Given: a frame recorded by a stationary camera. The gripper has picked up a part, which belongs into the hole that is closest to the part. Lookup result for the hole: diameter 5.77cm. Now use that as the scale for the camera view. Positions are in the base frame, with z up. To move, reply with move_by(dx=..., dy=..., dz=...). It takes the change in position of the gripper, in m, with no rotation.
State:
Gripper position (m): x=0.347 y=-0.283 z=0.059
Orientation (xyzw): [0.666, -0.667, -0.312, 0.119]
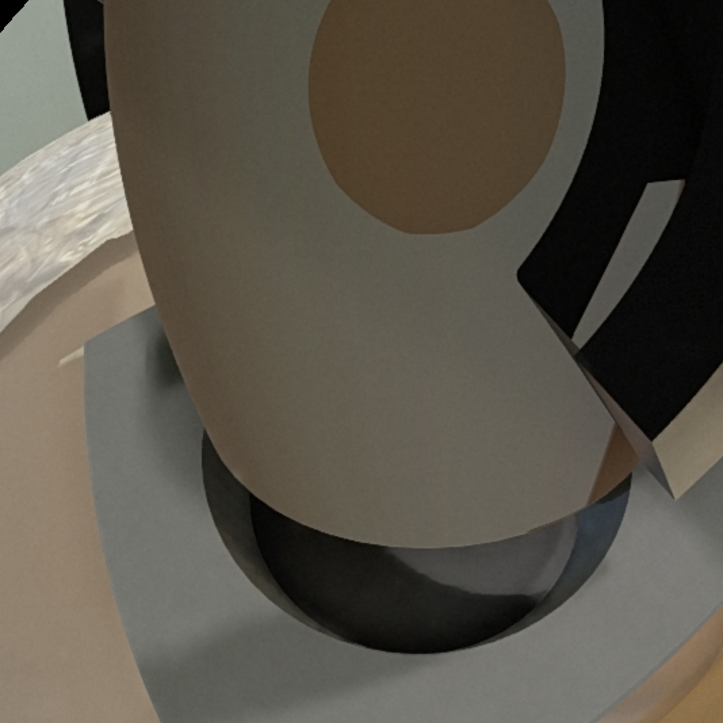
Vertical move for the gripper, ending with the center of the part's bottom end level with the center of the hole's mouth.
move_by(dx=0.000, dy=0.000, dz=-0.007)
